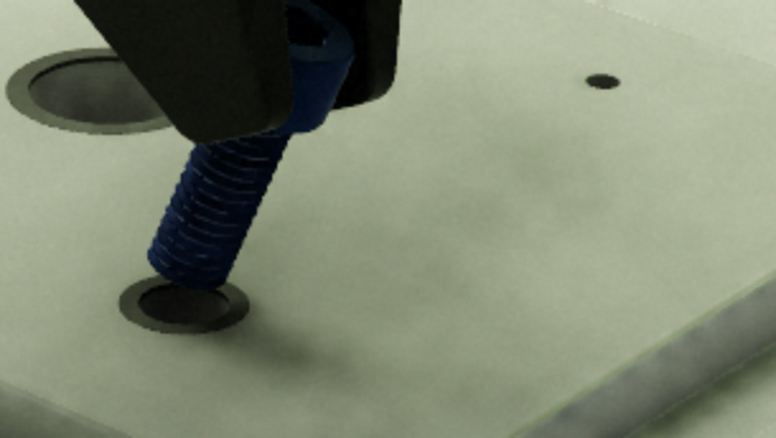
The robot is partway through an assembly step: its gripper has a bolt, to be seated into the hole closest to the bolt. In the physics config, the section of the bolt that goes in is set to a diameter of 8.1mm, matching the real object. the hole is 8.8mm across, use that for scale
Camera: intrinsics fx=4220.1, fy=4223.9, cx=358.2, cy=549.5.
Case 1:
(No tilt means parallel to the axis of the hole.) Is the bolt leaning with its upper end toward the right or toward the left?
Its upper end is leaning toward the right.
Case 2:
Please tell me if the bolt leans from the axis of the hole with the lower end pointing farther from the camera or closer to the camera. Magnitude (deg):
5° farther
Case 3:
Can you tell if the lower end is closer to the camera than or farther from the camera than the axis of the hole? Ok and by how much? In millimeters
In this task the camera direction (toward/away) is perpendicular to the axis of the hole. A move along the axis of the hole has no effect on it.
0.6 mm farther
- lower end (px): (186, 268)
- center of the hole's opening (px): (184, 303)
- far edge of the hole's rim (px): (184, 282)
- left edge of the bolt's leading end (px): (146, 255)
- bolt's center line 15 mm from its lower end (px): (241, 141)
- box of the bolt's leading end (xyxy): [146, 242, 225, 294]
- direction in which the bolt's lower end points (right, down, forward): [-0.37, 0.76, 0.54]
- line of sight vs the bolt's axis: 60°
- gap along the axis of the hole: 3.5 mm
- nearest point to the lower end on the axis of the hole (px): (184, 270)
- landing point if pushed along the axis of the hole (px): (185, 300)
